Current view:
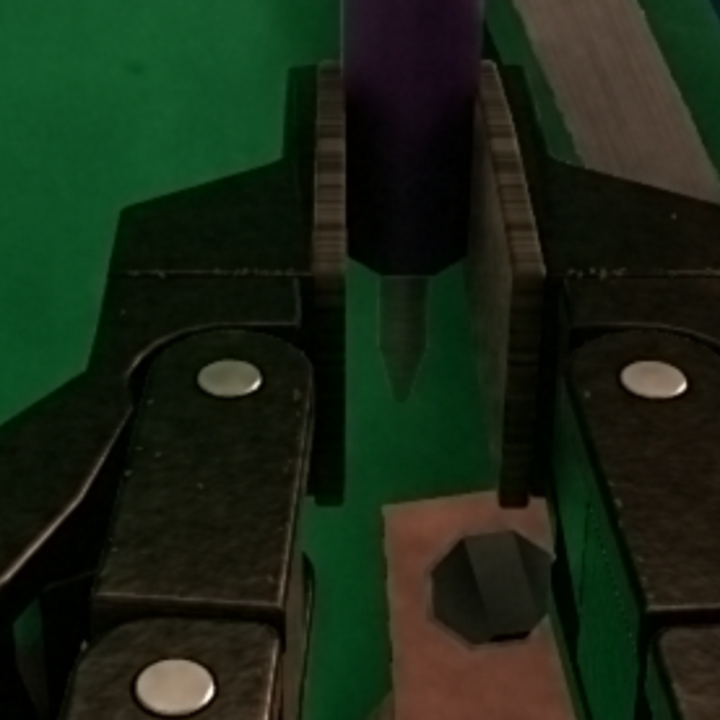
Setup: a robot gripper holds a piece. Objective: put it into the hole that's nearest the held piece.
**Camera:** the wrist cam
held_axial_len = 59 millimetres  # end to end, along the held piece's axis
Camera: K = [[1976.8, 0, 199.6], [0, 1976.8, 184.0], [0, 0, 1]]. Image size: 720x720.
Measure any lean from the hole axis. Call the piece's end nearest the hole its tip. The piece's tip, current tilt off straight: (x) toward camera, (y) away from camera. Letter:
x
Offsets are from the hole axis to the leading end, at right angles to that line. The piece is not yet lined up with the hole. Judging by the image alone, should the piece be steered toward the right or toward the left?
Toward the right
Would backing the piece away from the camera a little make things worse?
Yes
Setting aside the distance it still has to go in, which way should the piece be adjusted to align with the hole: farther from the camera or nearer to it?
Nearer
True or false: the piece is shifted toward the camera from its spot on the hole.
False
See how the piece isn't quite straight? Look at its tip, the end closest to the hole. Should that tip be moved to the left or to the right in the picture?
Right
